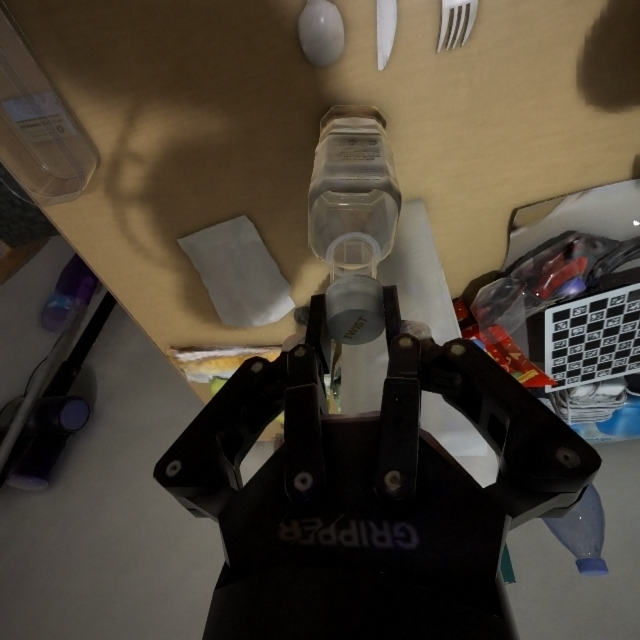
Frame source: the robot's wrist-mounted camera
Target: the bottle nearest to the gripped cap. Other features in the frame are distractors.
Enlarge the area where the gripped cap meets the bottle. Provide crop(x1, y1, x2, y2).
crop(280, 240, 390, 350)
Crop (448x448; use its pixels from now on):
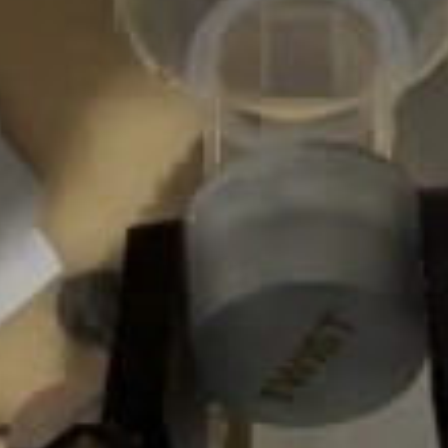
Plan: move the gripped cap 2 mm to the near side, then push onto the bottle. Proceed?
Not yet. Tilt the gripped cap's back end 5 degrees to the near side, pivoting on its leading end. Then make that move, and push it straight on.
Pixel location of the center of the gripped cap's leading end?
(302, 229)
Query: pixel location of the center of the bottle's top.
(298, 158)
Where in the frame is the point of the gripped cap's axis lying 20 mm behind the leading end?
(307, 349)
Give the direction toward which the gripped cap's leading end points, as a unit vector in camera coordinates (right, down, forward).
[0.03, -0.77, 0.64]
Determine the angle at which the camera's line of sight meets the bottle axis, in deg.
39 degrees
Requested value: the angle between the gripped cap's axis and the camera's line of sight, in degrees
46 degrees
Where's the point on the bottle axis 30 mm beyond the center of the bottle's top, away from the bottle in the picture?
(298, 317)
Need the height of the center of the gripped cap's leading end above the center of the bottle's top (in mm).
12 mm
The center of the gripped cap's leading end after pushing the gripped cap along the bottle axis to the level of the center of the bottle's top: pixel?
(302, 172)
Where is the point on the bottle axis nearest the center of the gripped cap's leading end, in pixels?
(298, 215)
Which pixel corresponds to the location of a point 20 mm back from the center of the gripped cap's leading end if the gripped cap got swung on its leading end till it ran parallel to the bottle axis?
(303, 340)
